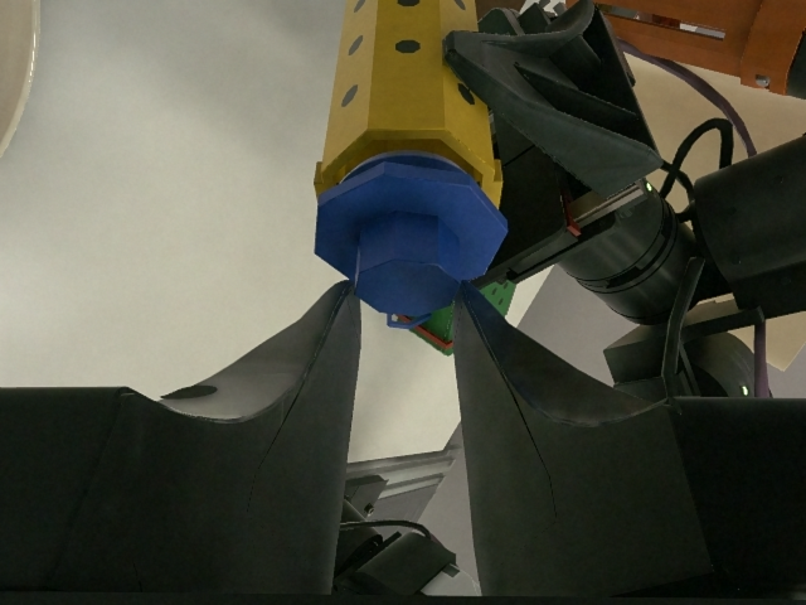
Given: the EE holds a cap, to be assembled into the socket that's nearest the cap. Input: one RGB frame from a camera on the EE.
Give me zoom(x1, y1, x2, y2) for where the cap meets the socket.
zoom(290, 30, 640, 380)
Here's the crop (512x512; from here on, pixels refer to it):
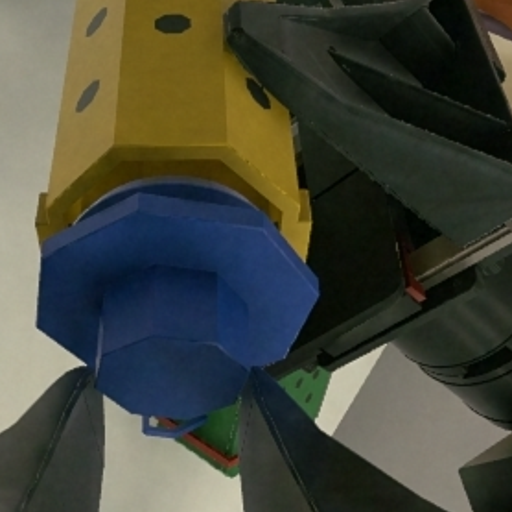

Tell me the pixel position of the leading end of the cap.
[173, 246]

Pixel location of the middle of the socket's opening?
[172, 247]

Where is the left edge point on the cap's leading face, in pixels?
[74, 244]

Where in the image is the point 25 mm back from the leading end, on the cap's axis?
[171, 361]

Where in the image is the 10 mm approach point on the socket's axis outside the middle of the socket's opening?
[172, 285]

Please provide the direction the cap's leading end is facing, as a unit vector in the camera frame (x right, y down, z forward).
[0.02, -0.86, 0.52]

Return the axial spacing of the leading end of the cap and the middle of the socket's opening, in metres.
0.005 m

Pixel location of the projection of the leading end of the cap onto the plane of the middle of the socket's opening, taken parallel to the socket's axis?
[174, 227]

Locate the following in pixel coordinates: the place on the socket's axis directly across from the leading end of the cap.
[172, 266]

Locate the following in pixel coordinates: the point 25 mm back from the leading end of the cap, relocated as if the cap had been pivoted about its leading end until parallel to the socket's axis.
[172, 354]

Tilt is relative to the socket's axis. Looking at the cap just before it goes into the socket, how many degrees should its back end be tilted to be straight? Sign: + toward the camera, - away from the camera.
+5°

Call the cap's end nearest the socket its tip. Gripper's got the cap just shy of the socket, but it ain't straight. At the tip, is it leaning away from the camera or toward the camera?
Toward

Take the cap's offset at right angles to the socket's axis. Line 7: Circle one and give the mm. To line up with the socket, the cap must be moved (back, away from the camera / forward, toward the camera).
Back, away from the camera, 5 mm

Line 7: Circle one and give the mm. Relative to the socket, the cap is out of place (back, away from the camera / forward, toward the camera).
Forward, toward the camera, 5 mm
